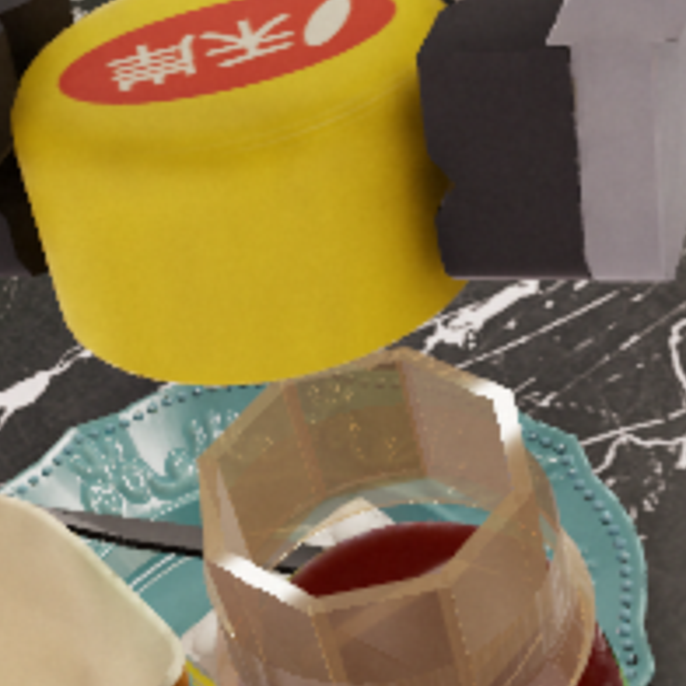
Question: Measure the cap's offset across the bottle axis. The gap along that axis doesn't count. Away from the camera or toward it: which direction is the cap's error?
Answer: Away from the camera.

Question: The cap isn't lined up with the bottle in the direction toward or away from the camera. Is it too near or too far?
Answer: Too far

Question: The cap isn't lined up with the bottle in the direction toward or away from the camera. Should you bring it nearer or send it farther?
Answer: Nearer

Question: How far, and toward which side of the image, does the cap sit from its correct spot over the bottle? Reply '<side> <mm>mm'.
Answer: left 1.9mm

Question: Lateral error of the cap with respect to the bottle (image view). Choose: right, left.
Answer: Left

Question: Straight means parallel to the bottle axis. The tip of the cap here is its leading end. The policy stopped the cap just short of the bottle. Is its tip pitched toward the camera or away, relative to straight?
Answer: Its tip is pitched toward the camera.

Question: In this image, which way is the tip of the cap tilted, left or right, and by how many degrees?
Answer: Left, 4.0 degrees
